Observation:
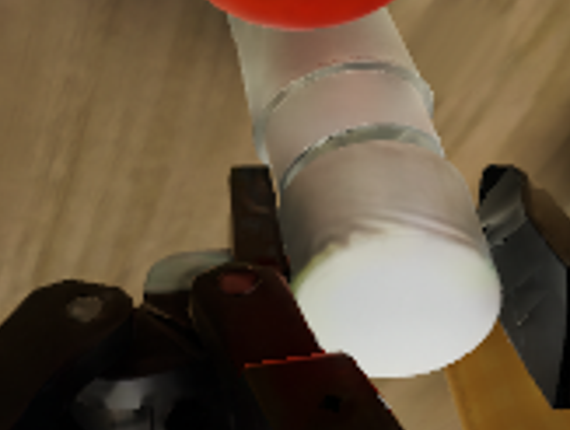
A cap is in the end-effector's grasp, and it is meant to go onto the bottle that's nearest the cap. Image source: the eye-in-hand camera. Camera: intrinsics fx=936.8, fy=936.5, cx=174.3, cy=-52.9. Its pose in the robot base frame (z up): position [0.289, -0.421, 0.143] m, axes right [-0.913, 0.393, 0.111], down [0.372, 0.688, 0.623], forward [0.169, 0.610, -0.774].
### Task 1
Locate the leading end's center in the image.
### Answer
x=372, y=215
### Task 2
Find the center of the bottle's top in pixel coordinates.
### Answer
x=362, y=181
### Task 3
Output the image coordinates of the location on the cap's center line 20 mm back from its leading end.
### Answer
x=396, y=313
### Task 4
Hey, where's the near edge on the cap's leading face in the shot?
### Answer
x=350, y=143
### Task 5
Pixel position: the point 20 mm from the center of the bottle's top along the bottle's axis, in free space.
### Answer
x=396, y=285
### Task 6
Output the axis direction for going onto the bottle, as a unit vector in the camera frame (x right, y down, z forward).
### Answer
[-0.11, -0.62, 0.77]
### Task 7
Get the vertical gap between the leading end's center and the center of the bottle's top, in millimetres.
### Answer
5.9 mm
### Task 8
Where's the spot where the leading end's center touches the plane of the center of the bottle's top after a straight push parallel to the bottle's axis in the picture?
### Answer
x=363, y=186
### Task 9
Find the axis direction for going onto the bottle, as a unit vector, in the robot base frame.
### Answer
[0.00, 0.00, -1.00]
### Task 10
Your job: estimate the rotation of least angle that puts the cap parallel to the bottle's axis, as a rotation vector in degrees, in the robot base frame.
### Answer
[-11, -2, 0]
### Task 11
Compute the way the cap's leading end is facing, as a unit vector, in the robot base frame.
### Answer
[-0.04, 0.20, -0.98]
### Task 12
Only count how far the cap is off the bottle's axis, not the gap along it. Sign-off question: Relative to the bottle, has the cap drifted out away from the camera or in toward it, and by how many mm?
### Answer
Out away from the camera, 1.6 mm
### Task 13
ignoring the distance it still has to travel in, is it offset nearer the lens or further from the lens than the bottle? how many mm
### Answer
further from the lens, 1.6 mm
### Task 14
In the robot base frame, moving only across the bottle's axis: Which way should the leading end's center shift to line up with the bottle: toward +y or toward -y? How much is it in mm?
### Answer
-y, 1.6 mm
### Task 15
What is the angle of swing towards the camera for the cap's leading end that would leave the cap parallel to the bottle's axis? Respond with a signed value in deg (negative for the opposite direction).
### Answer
11
